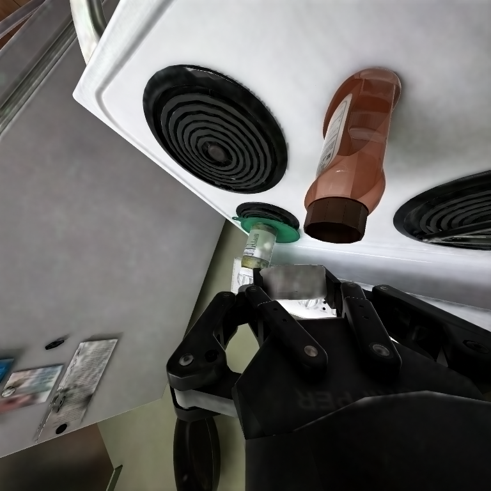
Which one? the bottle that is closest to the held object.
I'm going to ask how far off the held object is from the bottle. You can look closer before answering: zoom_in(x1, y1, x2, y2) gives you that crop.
zoom_in(170, 140, 390, 360)
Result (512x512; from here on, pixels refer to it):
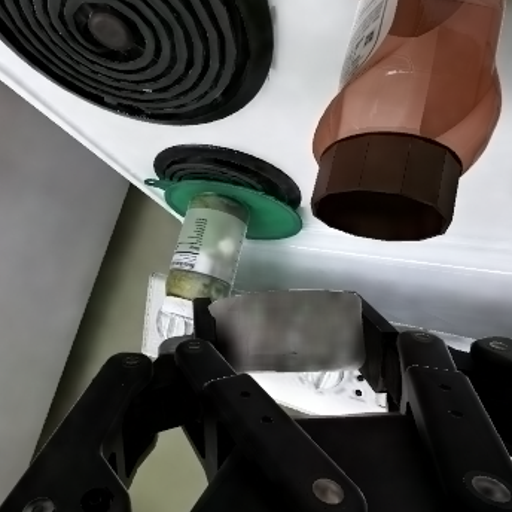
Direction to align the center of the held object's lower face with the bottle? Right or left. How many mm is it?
25.0 mm right
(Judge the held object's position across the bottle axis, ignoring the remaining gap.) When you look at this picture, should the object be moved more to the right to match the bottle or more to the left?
right
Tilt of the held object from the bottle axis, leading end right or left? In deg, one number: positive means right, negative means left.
-19
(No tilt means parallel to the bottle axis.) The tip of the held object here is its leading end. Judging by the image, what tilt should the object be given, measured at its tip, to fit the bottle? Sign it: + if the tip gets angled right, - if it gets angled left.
19°
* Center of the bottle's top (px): (375, 218)
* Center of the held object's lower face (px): (281, 303)
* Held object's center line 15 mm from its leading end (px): (285, 345)
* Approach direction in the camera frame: [0.31, -0.93, 0.22]
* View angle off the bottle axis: 67 degrees
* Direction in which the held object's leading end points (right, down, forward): [-0.02, -0.95, 0.31]
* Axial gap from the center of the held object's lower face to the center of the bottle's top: 40.8 mm
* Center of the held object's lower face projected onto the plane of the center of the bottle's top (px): (306, 204)
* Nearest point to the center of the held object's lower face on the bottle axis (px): (352, 323)
